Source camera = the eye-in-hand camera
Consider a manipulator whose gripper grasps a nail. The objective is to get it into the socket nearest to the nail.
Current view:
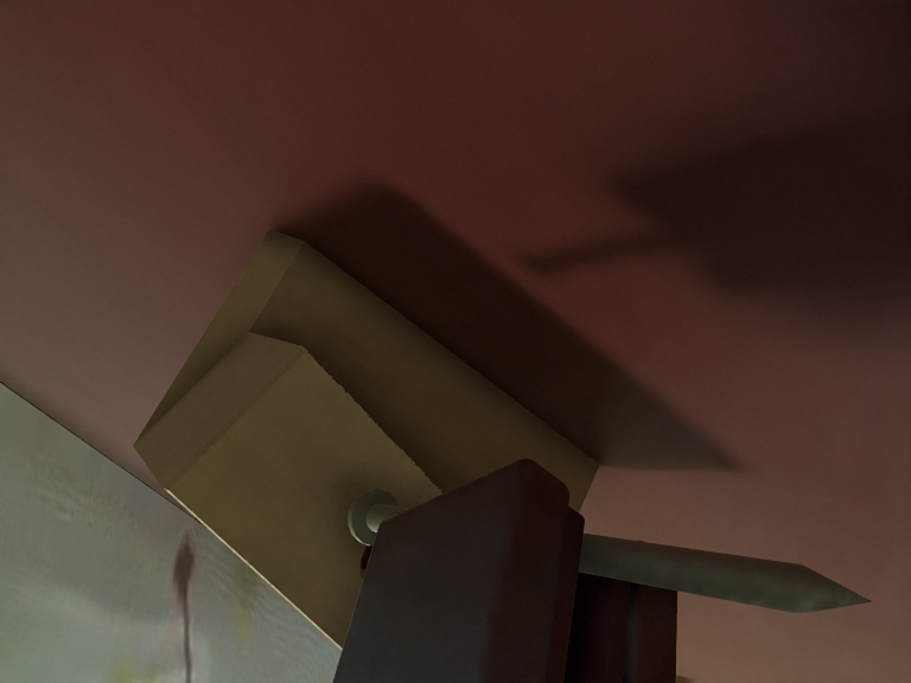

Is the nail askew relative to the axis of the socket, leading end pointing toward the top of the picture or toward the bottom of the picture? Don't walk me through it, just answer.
down
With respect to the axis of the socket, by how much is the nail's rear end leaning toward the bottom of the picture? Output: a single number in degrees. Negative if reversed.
-7
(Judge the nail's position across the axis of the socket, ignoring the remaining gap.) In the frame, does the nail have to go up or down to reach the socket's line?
It has to go down in the frame.
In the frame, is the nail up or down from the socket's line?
It's up from the line in the frame.
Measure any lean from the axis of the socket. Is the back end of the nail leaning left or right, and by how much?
Right, 9°
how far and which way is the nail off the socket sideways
4.8 mm left
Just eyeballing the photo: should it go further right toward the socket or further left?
It should go further right.
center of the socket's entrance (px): (398, 563)
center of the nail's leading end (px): (372, 517)
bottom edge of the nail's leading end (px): (374, 545)
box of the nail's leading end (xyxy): [347, 489, 396, 545]
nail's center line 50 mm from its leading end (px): (735, 578)
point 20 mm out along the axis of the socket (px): (473, 619)
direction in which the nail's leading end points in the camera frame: [-0.54, 0.07, 0.84]
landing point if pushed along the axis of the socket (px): (357, 506)
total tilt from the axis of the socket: 12°
